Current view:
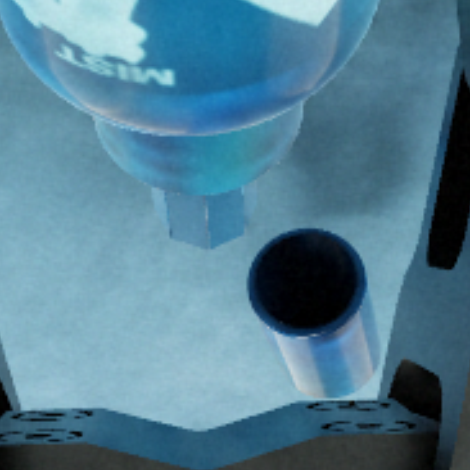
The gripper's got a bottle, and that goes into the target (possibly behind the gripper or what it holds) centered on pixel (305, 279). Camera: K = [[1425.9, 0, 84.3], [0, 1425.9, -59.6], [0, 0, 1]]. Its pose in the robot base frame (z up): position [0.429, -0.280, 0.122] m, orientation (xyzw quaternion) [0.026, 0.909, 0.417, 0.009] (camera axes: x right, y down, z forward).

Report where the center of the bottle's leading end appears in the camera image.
(205,203)
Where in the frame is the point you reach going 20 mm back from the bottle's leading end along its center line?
(198,123)
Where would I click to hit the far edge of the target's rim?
(288,236)
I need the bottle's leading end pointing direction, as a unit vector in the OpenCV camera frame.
[0.11, 0.63, 0.77]
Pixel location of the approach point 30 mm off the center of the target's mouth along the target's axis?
(271,177)
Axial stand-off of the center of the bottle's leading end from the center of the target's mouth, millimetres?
31 mm
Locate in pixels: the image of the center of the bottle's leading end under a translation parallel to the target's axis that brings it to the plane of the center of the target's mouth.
(247,305)
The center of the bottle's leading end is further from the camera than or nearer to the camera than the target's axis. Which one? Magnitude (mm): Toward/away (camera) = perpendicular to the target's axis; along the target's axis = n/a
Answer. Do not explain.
1 mm nearer
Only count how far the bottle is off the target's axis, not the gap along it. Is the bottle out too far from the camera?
No
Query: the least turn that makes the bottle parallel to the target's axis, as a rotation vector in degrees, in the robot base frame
[1, 0, 9]
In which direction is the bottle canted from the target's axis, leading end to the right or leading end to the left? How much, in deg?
9° left
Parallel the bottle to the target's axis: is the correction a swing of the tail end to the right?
No
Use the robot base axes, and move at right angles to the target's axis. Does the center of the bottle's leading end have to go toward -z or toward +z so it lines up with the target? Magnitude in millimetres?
3 mm -z
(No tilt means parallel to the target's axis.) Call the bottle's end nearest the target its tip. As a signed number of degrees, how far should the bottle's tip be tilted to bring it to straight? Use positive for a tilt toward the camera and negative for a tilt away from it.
+3°
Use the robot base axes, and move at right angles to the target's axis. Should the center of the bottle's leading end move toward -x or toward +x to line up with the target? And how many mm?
9 mm -x
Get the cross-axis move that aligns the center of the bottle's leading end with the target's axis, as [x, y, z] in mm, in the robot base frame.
[-8.8, -1.9, -2.9]
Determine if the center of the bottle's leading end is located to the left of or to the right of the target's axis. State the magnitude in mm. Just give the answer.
9 mm left
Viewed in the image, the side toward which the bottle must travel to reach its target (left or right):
Right
